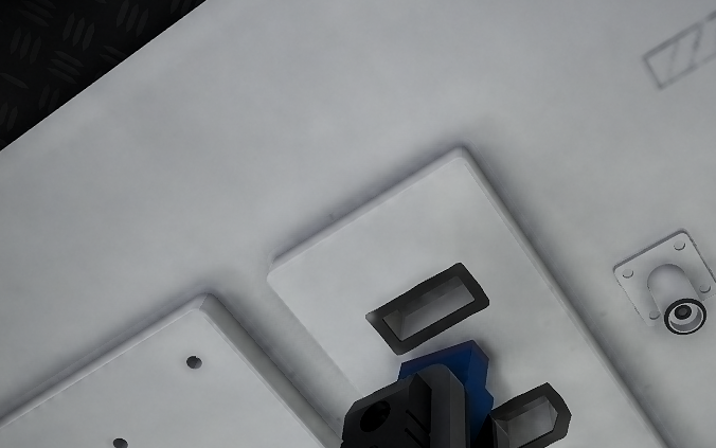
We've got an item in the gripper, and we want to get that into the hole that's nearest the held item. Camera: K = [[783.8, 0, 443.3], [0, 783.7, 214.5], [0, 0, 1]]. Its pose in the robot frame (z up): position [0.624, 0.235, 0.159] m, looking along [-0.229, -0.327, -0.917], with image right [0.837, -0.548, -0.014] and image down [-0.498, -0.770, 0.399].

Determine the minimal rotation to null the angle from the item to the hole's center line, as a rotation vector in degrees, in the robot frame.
[-9, 15, 0]

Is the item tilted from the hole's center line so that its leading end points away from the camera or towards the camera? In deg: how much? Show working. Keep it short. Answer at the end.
Leading end at (444, 361)
10 mm back along its center line: (437, 399)
If it were straight, that would be at (443, 389)
The difference has a component of 11.4 px away from the camera
At about 4.1 px/mm, that's 11.4 / 4.1 = 2.8 mm
Its back end leans asin(2.8 / 10) = 16° that way, so its leading end points towards the camera
Final answer: Towards, 16 degrees

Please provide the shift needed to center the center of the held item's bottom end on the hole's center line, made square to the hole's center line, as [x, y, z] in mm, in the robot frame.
[2.6, 10.3, 0.0]

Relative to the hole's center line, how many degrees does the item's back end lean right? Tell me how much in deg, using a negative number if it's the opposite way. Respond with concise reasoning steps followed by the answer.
Leading end at (444, 361)
10 mm back along its center line: (437, 399)
If it were straight, that would be at (443, 389)
The difference has a component of 5.9 px left
At about 4.96 px/mm, that's 5.9 / 4.96 = 1.2 mm
Its back end leans asin(1.2 / 10) = 7° that way, so its leading end points right
Final answer: -7

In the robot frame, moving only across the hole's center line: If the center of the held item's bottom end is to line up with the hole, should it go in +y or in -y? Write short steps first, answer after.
Move right ≈ -3.9 mm, along [0.81, -0.58, 0.00]
Move away from the camera ≈ -9.8 mm, along [-0.58, -0.81, 0.00]
y: -3.9 × -0.58 + -9.8 × -0.81 = 10.2 mm
Final answer: +y

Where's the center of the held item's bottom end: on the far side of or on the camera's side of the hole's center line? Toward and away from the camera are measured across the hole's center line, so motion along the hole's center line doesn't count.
Far side

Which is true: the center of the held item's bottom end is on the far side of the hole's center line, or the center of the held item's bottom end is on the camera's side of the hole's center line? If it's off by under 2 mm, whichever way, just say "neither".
Far side

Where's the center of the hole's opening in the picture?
(428, 309)

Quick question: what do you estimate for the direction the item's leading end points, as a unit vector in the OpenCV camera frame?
[0.14, -0.63, 0.76]

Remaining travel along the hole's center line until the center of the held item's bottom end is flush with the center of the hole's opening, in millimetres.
4.2 mm

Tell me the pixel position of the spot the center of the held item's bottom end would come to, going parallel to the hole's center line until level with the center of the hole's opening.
(444, 349)
